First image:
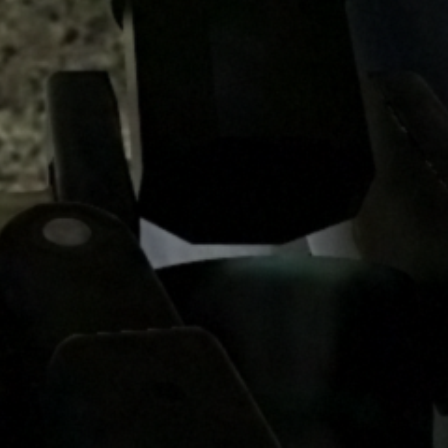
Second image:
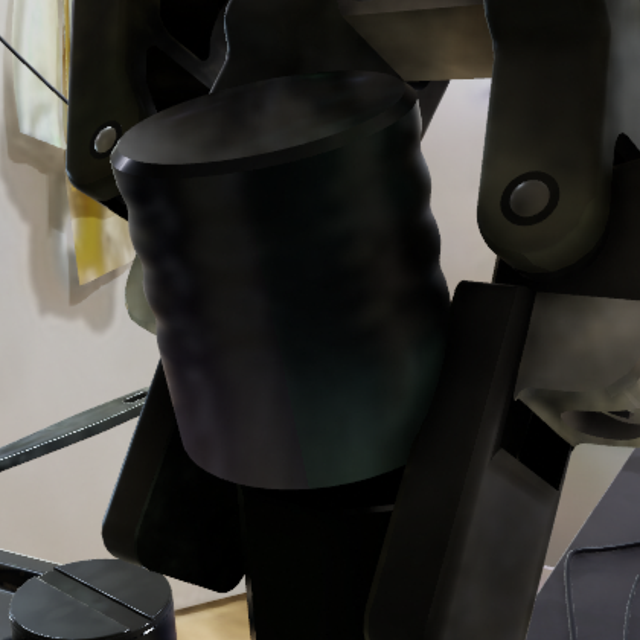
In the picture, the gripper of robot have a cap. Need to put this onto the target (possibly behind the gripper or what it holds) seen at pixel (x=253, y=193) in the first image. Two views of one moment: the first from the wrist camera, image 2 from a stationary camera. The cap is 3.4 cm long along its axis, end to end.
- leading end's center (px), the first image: (261, 291)
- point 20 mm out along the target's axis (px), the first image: (276, 384)
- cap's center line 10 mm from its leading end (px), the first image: (270, 393)
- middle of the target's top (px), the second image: (344, 468)
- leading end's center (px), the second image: (319, 409)
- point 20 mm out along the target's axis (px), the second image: (332, 299)
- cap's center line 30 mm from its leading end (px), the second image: (266, 151)
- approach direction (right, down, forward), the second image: [0.11, 0.98, 0.20]
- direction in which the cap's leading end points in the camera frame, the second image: [0.24, 0.92, 0.32]
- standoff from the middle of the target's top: 8.7 mm
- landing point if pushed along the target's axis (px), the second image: (324, 483)
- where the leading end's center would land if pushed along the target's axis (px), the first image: (251, 214)

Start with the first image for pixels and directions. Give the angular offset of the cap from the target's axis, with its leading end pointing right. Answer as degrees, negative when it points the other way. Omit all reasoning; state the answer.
2

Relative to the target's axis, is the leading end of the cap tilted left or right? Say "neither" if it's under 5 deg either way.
neither

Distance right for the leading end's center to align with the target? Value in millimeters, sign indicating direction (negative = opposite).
0.4

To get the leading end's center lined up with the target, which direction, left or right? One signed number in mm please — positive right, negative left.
0.4

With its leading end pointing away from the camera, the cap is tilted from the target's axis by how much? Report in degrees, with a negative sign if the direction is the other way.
-11

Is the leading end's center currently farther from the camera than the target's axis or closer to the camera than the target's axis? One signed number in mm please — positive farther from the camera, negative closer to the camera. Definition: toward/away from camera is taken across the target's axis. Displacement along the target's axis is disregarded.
4.6

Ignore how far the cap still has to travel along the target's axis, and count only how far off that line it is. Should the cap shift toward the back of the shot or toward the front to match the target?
Toward the front

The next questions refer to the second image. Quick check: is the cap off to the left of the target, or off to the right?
It's off to the left.
